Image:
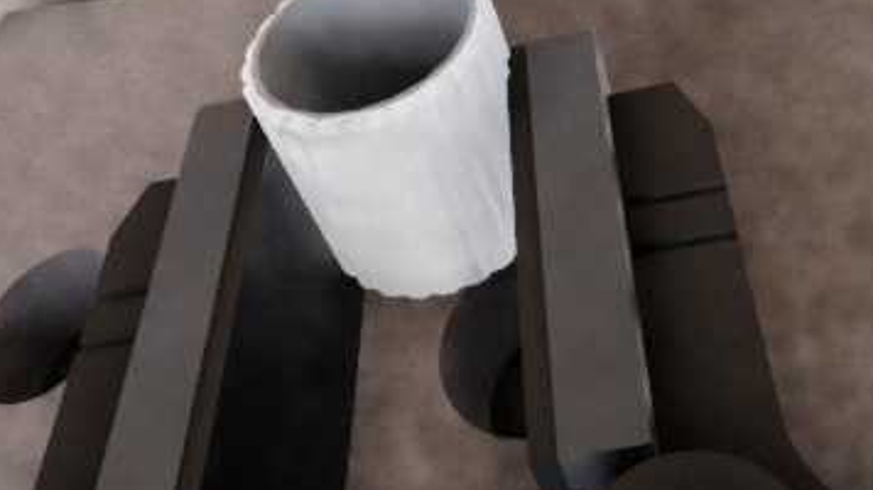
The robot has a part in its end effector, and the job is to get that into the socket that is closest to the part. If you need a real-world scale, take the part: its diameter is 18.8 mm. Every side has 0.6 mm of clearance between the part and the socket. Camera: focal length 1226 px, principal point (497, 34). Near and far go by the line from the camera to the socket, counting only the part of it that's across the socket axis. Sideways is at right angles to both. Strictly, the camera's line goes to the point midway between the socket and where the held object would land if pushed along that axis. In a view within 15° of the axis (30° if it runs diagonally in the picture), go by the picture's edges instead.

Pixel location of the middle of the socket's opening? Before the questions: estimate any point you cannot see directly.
(537, 335)

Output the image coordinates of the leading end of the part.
(445, 213)

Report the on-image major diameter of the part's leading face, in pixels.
231 px

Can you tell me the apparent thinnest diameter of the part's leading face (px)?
167 px

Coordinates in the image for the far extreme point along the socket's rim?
(488, 268)

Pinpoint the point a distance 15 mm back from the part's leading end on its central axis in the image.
(387, 85)

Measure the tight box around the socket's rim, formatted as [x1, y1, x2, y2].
[439, 242, 641, 439]

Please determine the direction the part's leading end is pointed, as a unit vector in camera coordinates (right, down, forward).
[0.26, 0.73, 0.64]

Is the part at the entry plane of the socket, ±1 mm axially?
no

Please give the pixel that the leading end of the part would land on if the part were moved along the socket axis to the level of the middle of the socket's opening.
(534, 333)

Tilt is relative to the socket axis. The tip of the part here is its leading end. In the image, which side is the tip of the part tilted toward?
Left

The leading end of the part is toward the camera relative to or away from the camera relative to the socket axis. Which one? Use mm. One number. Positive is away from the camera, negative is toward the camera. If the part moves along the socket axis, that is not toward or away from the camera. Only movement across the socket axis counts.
0

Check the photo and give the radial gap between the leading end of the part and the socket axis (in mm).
0 mm

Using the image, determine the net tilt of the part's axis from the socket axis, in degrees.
8 degrees
